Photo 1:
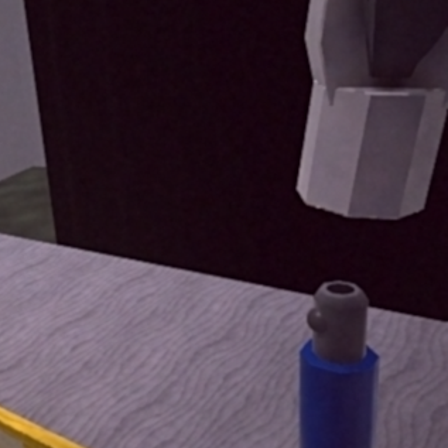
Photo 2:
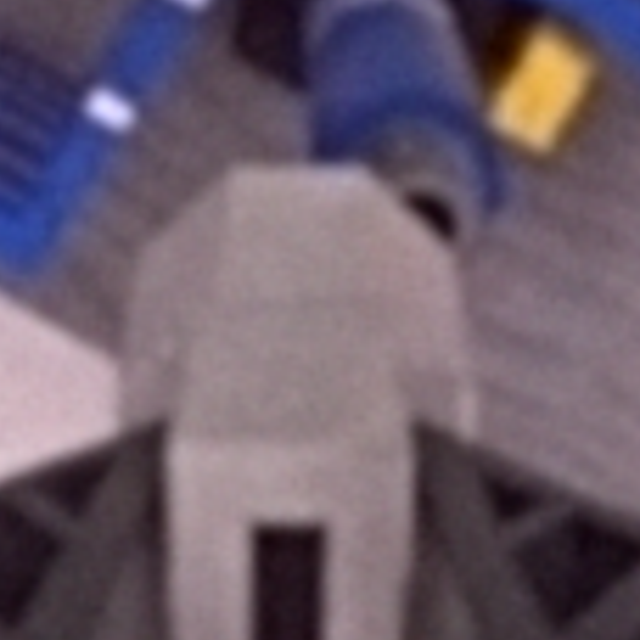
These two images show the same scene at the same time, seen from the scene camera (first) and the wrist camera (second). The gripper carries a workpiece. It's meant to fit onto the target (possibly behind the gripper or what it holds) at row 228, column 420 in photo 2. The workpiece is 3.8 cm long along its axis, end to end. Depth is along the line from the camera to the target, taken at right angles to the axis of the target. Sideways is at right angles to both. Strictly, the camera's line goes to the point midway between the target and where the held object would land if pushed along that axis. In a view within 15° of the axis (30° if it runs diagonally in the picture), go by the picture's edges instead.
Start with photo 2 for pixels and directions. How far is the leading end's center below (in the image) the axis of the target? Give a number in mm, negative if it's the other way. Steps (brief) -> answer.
Leading end at x=296, y=311, target at x=420, y=228
Gap along the axis ≈ 19.1 mm
Pushed straight on, it lands at x=295, y=230
Its miss has a component of 1.3 px toward the bottom of the picture
Scale that way ≈ 16.42 px/mm
Offset = 1.3 / 16.42 = 0.1 mm
Final answer: 0.1
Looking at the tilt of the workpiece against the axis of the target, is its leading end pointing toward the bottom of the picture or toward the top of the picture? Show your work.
Leading end at x=296, y=311
30 mm back along its center line: x=290, y=583
If it were straight, that would be at x=297, y=494
The difference has a component of 91.1 px toward the bottom of the picture
At about 22.66 px/mm, that's 91.1 / 22.66 = 4.0 mm
Its tail end leans asin(4.0 / 30) = 8° that way, so its leading end points toward the top of the picture
Final answer: up
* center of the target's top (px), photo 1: x=340, y=288
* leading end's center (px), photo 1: x=356, y=199
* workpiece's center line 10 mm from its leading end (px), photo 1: x=369, y=137
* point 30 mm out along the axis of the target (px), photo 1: x=345, y=121
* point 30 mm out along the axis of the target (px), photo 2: x=450, y=365
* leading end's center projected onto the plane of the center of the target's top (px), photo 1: x=352, y=308
